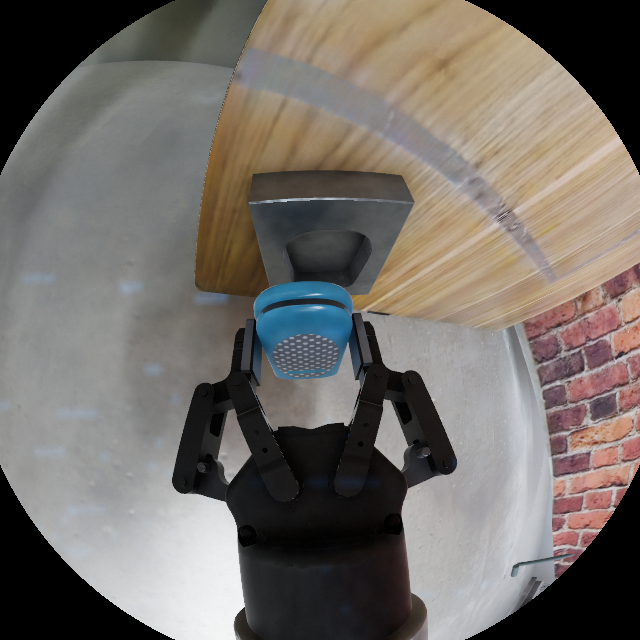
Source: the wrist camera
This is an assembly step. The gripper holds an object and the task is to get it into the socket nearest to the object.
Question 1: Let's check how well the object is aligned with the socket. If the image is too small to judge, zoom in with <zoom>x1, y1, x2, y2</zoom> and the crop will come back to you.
<zoom>170, 170, 430, 430</zoom>
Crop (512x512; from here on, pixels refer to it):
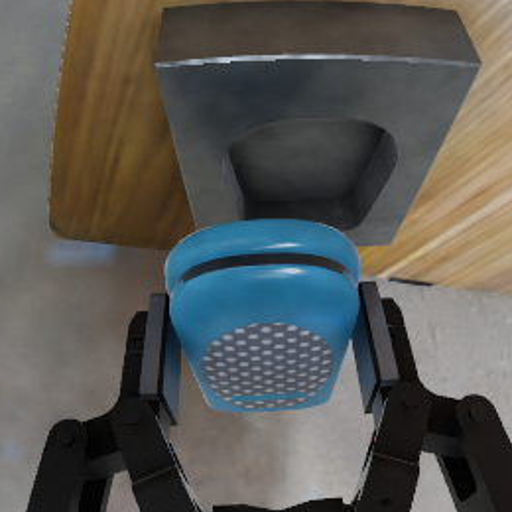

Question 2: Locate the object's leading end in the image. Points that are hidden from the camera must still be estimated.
(262, 289)

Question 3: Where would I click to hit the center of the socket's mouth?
(308, 186)

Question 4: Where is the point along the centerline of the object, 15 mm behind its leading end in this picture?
(265, 331)

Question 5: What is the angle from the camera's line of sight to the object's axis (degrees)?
59

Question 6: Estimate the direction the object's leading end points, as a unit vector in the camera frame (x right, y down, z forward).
[-0.08, -0.86, 0.50]

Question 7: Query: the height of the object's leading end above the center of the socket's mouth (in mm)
39.0

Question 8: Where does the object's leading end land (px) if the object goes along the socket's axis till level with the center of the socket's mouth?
(256, 188)

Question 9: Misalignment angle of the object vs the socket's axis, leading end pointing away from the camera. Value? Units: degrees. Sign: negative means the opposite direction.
10

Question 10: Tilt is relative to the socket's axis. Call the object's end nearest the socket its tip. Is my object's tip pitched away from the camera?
Yes.
